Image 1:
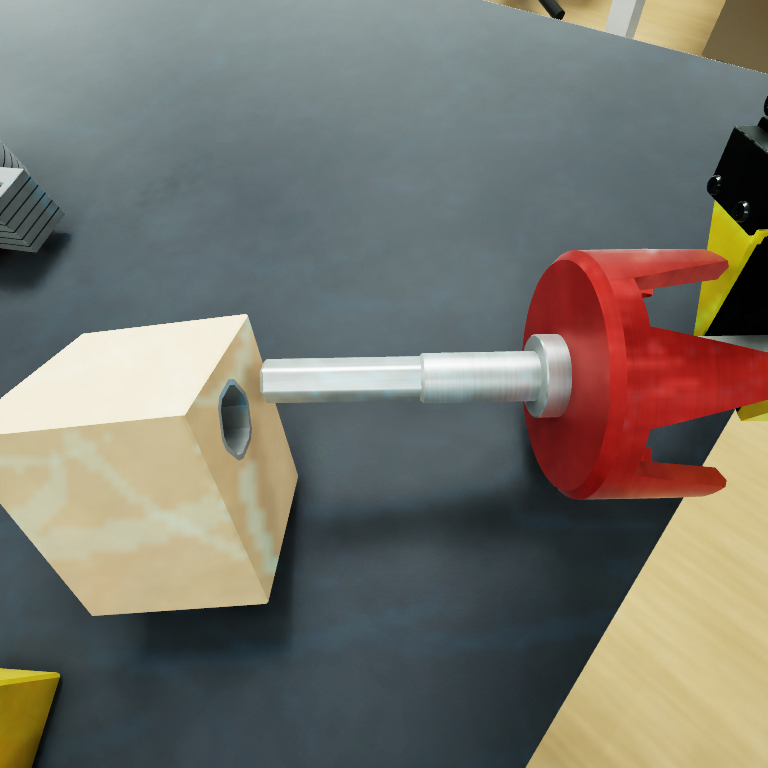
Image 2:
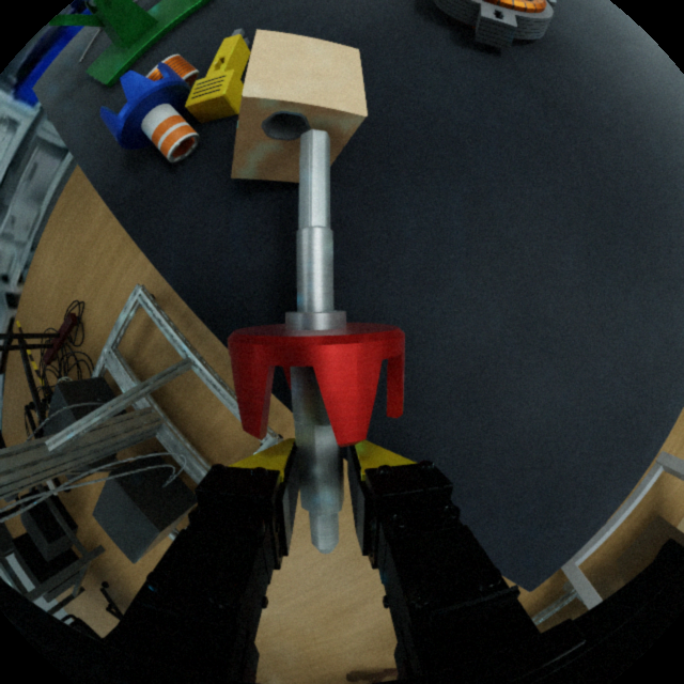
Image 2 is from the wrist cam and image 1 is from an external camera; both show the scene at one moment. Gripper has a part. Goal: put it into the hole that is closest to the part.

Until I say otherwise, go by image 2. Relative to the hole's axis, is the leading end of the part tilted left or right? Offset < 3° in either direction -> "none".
none
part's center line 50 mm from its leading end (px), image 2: (314, 266)
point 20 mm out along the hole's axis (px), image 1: (323, 410)
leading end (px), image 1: (264, 381)
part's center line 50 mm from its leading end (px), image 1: (472, 377)
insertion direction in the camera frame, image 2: [-0.04, -1.00, -0.01]
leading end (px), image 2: (315, 135)
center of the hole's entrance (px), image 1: (236, 419)
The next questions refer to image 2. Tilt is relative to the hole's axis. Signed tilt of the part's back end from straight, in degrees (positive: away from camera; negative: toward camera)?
+7°
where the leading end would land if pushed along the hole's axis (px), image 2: (315, 125)
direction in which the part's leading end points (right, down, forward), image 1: [-1.00, 0.02, 0.00]
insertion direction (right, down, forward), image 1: [-0.99, 0.11, 0.08]
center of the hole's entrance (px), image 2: (285, 126)
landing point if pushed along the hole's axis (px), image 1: (244, 383)
